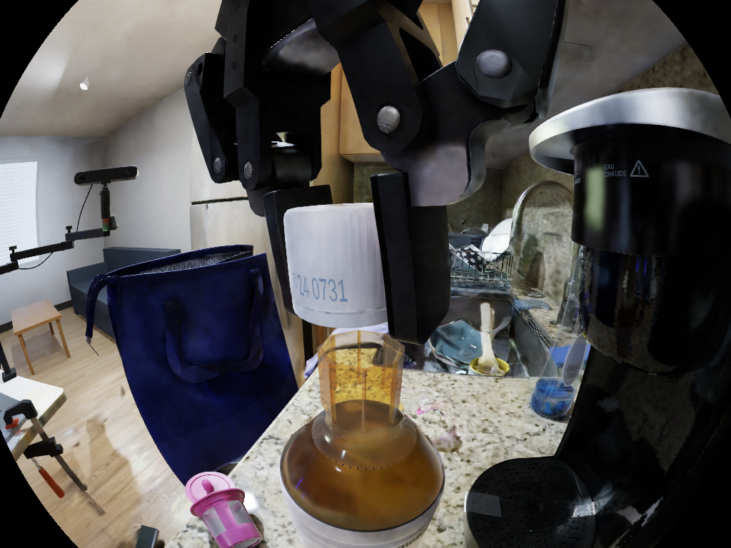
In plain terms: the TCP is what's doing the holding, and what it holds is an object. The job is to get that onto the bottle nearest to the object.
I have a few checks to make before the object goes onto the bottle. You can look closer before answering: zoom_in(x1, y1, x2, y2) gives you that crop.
zoom_in(200, 170, 510, 480)
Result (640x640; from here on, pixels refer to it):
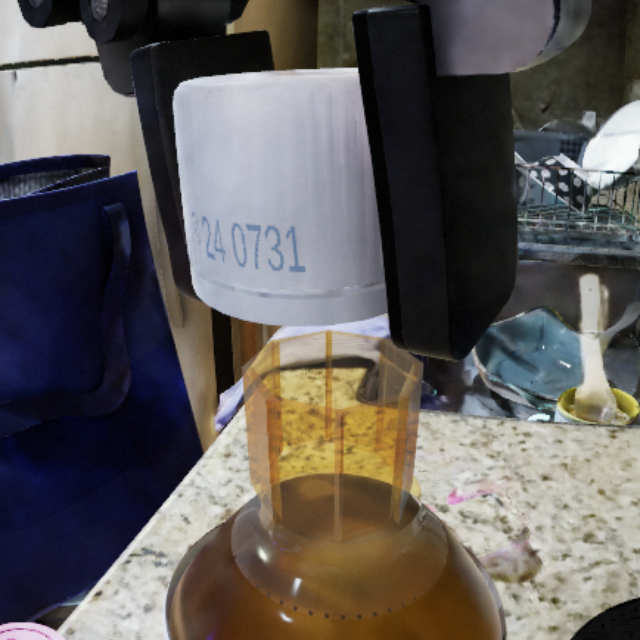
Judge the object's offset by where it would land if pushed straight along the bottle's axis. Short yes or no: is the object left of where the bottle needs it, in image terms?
Yes
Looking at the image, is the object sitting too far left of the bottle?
Yes
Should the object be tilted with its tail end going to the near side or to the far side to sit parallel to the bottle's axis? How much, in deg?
4 deg to the far side
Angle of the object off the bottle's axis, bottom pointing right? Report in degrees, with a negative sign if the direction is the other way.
3
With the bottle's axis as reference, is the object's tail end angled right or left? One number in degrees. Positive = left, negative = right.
3
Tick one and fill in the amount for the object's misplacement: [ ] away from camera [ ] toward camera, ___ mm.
Toward camera, 4 mm
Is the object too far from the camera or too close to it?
Too close to the camera, by 4 mm.
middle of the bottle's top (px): (333, 366)
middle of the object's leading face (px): (313, 271)
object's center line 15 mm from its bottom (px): (308, 153)
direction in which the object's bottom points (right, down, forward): [0.03, 0.96, 0.28]
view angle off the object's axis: 68 deg
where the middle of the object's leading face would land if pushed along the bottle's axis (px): (313, 378)
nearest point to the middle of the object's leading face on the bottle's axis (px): (335, 262)
